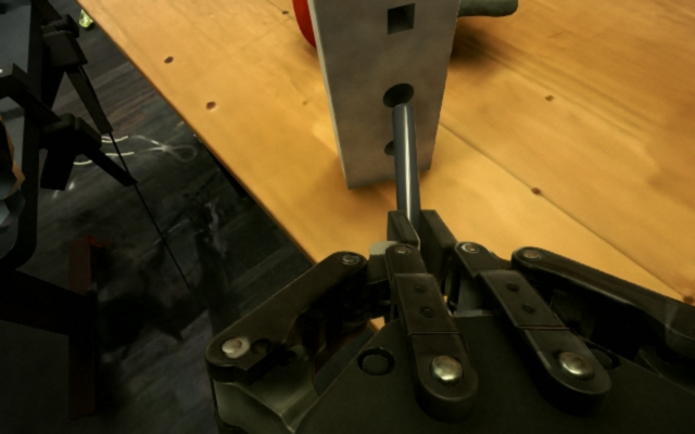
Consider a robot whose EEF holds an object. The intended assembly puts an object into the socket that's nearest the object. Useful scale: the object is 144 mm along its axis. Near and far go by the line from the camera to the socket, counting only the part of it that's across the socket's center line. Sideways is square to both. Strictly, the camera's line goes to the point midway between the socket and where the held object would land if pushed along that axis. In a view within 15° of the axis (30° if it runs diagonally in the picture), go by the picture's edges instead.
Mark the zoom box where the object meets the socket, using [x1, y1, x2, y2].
[340, 40, 500, 200]
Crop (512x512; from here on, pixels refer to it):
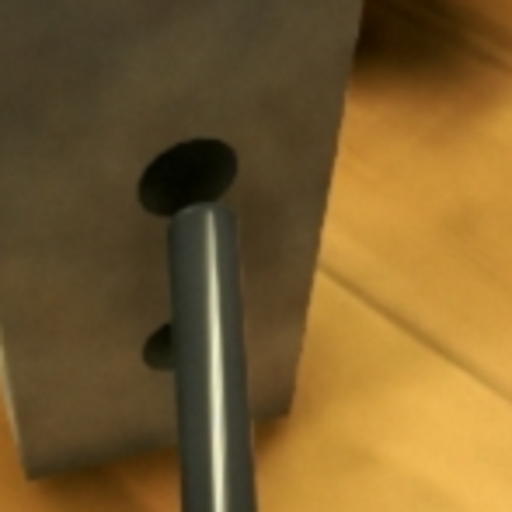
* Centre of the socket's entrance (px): (187,179)
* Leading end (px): (202,215)
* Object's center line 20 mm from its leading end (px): (210,331)
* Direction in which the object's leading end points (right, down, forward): [-0.02, -0.97, 0.25]
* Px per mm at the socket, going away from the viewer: 4.1
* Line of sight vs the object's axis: 60°
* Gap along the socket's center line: 11 mm
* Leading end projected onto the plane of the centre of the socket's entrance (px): (182,165)
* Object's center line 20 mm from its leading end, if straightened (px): (242,311)
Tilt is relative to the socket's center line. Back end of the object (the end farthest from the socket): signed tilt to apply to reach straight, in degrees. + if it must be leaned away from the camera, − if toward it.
-9°
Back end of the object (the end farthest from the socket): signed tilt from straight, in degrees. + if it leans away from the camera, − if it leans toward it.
9°
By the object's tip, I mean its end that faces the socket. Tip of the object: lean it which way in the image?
Left
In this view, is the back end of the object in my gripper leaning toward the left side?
Yes
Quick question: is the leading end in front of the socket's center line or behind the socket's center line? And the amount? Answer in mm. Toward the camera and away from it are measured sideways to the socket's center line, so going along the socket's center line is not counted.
4 mm in front
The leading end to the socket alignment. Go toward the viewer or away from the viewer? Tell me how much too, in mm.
4 mm away
